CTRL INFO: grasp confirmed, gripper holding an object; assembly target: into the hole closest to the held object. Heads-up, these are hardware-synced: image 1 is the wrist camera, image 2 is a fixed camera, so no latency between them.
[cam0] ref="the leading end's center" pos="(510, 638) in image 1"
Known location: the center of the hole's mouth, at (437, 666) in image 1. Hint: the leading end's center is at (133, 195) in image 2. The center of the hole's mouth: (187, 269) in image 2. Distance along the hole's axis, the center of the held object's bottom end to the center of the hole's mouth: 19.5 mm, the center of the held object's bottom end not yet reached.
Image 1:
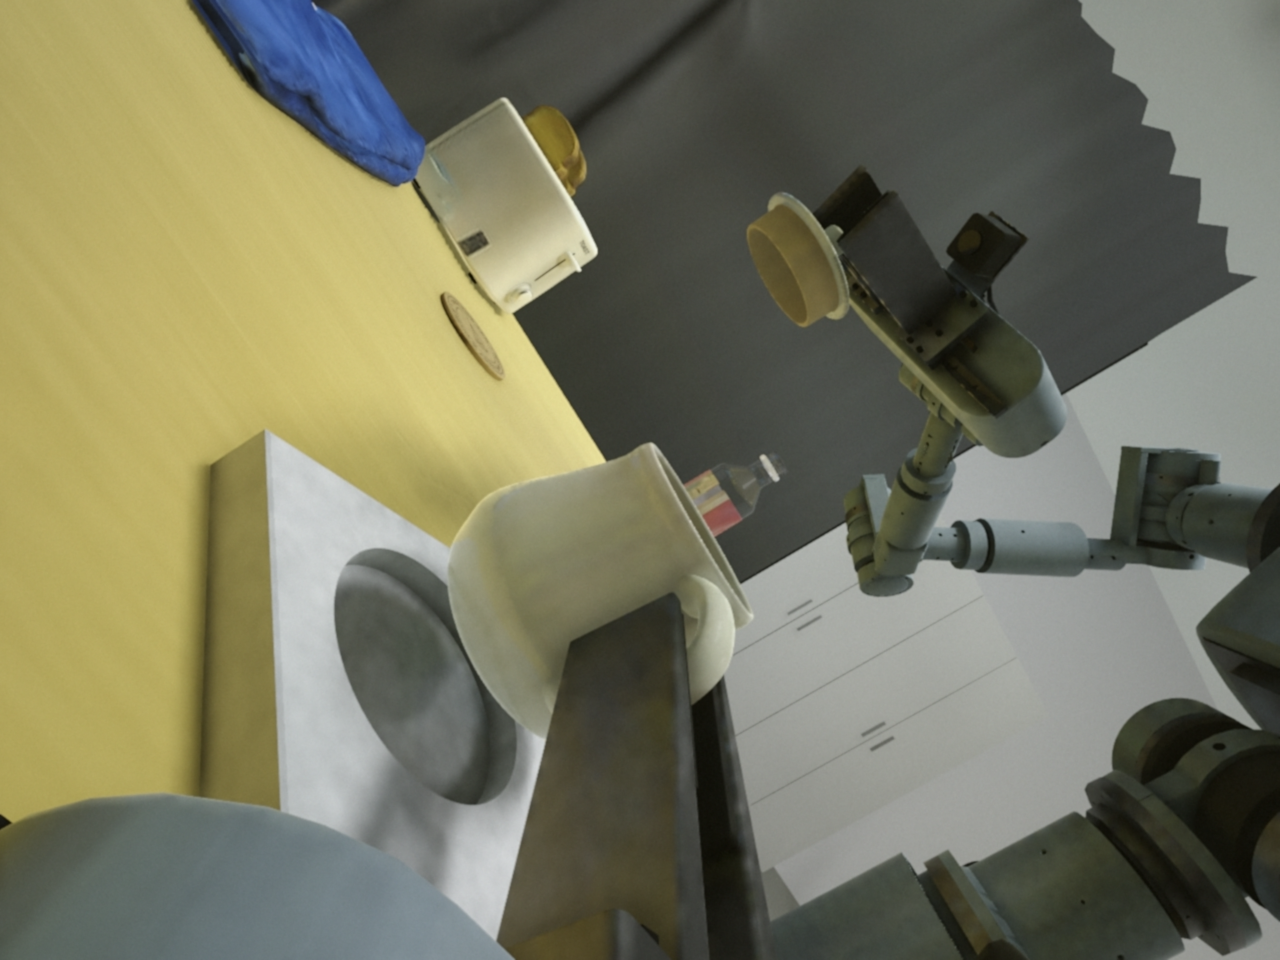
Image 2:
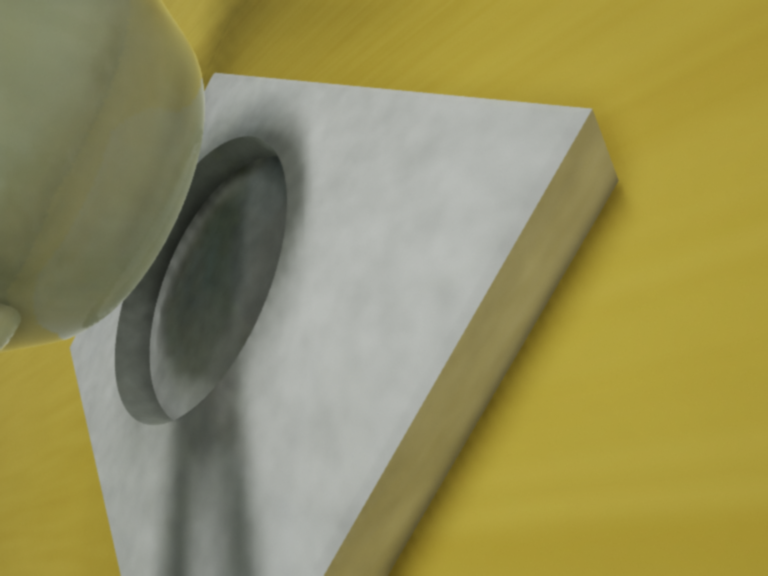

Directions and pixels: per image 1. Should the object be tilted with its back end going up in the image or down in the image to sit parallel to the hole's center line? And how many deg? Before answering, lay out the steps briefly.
Leading end at (510, 638)
50 mm back along its center line: (644, 561)
If it were straight, that would be at (643, 559)
The difference has a component of 2.8 px down in the image
At about 3.22 px/mm, that's 2.8 / 3.22 = 0.9 mm
Its back end leans asin(0.9 / 50) = 1° that way, so its leading end points up in the image
So: Up, 1°
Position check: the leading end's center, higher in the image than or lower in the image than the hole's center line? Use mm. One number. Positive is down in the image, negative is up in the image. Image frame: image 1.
4.4
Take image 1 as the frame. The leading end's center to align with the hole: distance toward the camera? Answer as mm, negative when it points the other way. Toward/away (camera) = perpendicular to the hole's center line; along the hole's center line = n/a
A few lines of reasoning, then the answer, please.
Image 1: leading end at (510, 638), hole at (437, 666)
Image 2: leading end at (133, 195), hole at (187, 269)
Let g be the gap along the axis, d the offset away from image 1's camera, and s the offset downward in image 1
s ≈ 4.4 mm
In image 1 it looks 22.9 mm out along the axis: 0.89 g + 0.46 d - 0.01 s = 22.9
In image 2 it looks -12.8 mm across the axis (down is positive): -0.95 d - 0.3 s = -12.8
Solving: g = 19.5 mm, d = 12.1 mm
So: 12.1
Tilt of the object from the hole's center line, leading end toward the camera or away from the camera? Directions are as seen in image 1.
Away
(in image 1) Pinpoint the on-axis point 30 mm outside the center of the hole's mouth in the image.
(519, 616)
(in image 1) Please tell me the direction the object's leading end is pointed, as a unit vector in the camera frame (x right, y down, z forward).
[-0.86, 0.51, 0.11]
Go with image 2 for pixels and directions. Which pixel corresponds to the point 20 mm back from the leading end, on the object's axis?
(33, 152)
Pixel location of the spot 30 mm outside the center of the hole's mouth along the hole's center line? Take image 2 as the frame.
(61, 225)
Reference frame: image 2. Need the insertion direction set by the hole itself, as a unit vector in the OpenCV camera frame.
[0.61, 0.30, 0.74]
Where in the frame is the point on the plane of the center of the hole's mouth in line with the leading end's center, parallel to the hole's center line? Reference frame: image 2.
(206, 227)
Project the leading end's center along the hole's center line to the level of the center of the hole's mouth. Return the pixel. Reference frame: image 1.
(459, 669)
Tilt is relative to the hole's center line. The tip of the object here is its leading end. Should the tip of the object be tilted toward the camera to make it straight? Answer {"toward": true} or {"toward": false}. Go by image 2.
{"toward": true}
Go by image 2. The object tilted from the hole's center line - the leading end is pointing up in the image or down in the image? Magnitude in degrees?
Up, 1°
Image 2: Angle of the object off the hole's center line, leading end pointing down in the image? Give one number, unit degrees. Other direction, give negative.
-1
